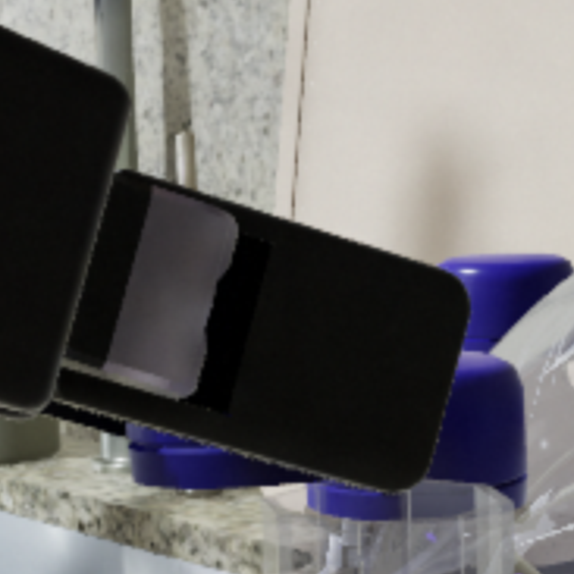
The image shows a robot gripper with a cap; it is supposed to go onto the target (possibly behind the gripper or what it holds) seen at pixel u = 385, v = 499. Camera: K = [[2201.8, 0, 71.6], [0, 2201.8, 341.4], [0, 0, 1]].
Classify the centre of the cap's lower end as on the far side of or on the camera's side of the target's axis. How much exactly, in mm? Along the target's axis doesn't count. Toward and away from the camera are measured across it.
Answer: 0.6 mm to the far side

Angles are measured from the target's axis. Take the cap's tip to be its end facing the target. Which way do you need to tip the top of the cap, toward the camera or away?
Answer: toward

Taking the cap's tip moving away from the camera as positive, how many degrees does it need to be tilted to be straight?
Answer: 3°

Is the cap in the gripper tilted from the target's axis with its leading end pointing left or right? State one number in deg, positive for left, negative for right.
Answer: -3

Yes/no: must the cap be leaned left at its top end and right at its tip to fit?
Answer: no
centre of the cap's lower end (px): (281, 467)
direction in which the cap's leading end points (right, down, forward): [0.09, 0.99, 0.05]
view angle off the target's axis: 79 degrees
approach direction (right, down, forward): [0.04, 0.99, 0.11]
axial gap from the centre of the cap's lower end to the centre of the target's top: 3.5 mm
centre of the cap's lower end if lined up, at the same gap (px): (384, 465)
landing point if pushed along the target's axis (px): (282, 501)
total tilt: 4 degrees
